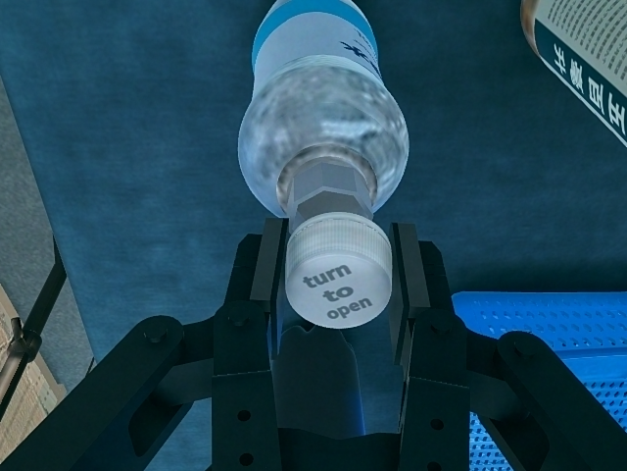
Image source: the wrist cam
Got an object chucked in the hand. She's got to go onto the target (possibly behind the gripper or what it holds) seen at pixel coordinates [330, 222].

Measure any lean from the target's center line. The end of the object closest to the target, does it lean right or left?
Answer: It leans right.

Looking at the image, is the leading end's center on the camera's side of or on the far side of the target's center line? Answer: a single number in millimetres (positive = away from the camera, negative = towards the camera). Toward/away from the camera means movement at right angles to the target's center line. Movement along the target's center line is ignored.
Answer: +8.5

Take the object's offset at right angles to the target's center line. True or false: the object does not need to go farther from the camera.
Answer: True

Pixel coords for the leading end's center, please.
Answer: (338, 254)

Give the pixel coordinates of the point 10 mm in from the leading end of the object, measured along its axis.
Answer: (338, 276)

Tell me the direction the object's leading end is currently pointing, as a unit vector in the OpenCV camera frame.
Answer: [0.04, -0.60, 0.80]

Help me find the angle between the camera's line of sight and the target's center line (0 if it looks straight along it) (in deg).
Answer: 35.3

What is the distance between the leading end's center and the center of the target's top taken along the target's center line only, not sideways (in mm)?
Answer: 4.8

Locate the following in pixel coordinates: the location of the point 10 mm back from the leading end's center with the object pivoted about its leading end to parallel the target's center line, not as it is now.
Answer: (341, 276)

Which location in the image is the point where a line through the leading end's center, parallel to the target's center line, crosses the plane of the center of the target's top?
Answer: (337, 244)
